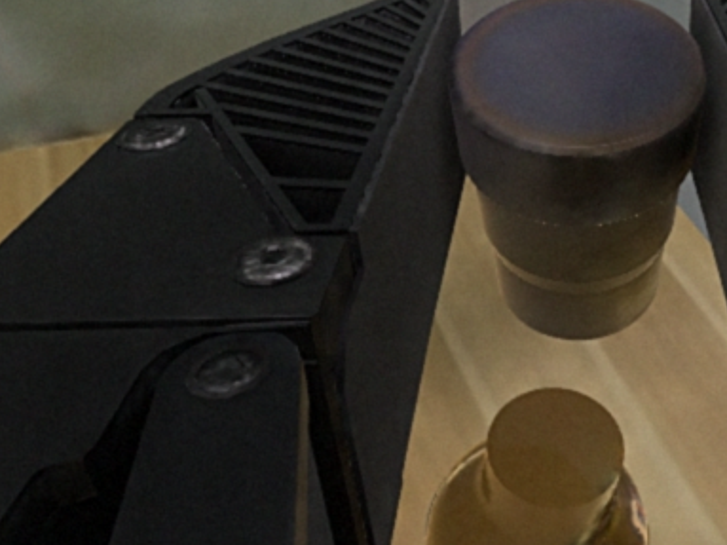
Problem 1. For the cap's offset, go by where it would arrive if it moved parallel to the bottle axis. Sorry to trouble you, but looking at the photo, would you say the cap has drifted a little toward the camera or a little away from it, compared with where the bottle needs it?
away
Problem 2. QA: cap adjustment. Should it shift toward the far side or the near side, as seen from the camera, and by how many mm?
Near side, 10 mm
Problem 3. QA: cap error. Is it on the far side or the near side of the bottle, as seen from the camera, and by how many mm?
Far side, 10 mm
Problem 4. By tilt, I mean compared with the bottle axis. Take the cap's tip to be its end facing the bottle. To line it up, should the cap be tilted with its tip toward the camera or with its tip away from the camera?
Tilt it 10° with its tip toward the camera.
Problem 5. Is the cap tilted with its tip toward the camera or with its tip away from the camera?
It's tilted 10° with its tip away from the camera.
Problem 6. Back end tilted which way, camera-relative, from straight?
Toward the camera.
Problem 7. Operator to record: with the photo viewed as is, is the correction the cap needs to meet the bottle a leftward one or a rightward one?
Rightward
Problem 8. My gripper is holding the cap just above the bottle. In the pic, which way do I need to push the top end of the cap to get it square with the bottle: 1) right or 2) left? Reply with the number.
1
